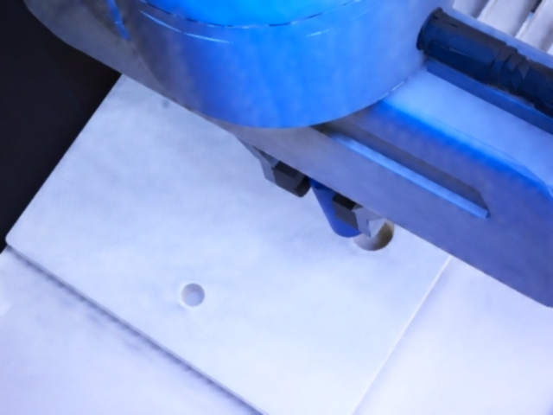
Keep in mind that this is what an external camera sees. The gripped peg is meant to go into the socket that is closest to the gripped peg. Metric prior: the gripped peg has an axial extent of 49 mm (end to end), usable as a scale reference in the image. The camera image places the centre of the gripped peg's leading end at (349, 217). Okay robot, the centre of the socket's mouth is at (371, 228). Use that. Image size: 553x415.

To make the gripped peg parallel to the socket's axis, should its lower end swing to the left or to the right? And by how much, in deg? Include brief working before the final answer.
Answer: Lower end at (349, 217)
10 mm back along its center line: (345, 208)
If it were straight, that would be at (349, 210)
The difference has a component of 4.1 px to the left
At about 2.76 px/mm, that's 4.1 / 2.76 = 1.5 mm
Its top leans asin(1.5 / 10) = 9° that way, so its lower end points to the right
Answer: Left, 9°
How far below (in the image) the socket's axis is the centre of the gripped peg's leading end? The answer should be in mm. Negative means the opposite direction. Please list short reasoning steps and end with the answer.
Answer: Lower end at (349, 217), socket at (371, 228)
Gap along the axis ≈ 21.6 mm
Pushed straight in, it lands at (349, 232)
Its miss has a component of 3.2 px toward the bottom of the picture
Scale that way ≈ 2.51 px/mm
Offset = 3.2 / 2.51 = 1.3 mm
Answer: 1.3
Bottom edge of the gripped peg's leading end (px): (349, 237)
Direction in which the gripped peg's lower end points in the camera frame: [0.20, 0.34, 0.92]
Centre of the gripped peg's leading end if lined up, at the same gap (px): (372, 214)
